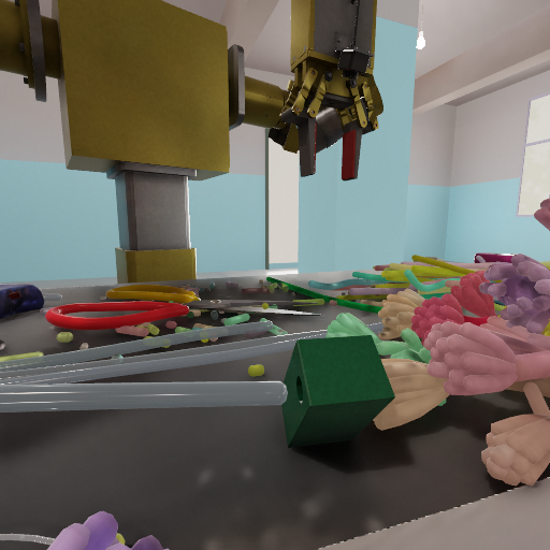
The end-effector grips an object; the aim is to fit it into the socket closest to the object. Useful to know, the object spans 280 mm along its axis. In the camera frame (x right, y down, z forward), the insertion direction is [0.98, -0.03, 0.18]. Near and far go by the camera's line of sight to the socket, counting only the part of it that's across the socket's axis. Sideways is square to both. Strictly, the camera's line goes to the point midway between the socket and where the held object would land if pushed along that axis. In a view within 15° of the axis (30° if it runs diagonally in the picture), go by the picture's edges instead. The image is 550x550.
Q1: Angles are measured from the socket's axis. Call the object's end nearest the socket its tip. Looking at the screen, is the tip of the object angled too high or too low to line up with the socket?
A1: Too low

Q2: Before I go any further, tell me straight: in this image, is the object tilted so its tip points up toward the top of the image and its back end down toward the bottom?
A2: No
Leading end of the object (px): [287, 392]
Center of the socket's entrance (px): [299, 389]
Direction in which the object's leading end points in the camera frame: [0.98, 0.04, 0.17]
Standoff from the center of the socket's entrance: 4 mm
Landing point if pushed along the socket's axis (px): [299, 391]
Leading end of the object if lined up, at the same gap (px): [287, 390]
